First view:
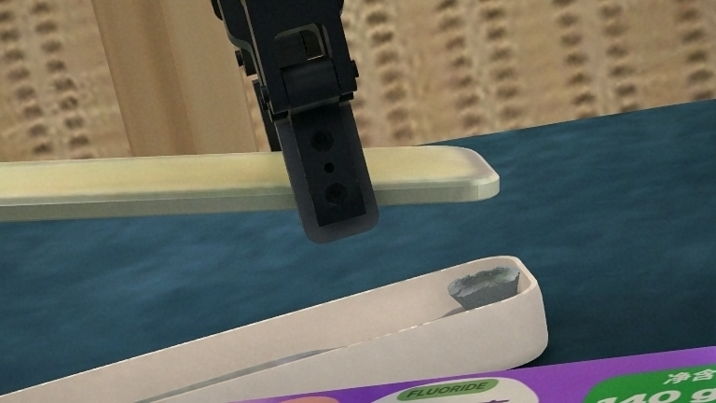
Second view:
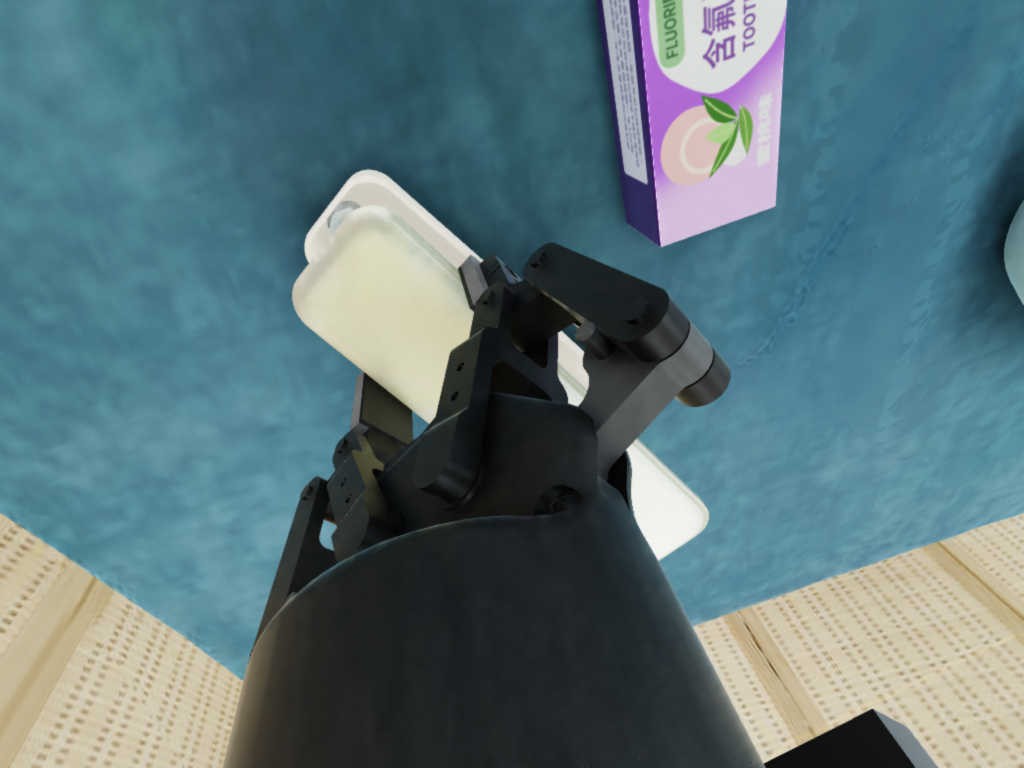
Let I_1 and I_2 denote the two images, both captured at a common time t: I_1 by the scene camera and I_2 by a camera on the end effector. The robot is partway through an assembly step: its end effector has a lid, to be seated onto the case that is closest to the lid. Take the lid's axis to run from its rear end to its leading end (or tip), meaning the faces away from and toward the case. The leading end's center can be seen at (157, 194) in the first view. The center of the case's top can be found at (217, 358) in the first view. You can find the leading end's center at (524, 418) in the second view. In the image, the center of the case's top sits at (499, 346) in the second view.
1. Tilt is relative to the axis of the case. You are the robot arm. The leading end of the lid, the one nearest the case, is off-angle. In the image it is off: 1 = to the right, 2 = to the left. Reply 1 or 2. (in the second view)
1

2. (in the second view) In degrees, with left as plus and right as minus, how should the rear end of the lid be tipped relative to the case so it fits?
-7°

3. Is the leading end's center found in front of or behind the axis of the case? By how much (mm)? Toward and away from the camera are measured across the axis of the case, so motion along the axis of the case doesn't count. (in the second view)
4.5 mm behind

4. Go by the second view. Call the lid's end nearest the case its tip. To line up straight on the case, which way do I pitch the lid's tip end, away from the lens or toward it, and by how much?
Toward the lens, 12°

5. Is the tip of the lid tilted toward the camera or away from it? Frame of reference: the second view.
away

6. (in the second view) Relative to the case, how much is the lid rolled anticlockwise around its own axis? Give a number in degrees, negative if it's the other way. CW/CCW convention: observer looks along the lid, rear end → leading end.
0

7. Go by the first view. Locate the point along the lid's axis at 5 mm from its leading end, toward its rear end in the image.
(157, 178)

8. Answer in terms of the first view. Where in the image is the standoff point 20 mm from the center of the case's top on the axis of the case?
(199, 296)

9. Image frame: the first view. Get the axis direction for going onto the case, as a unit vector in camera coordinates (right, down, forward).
[0.24, 0.93, 0.26]

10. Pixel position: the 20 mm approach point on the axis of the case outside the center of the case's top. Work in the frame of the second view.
(507, 367)

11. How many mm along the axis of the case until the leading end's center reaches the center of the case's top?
52.9 mm

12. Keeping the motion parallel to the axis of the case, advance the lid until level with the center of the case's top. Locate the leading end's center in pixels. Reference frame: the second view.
(501, 353)

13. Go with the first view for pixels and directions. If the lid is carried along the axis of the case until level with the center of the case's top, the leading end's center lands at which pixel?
(204, 359)
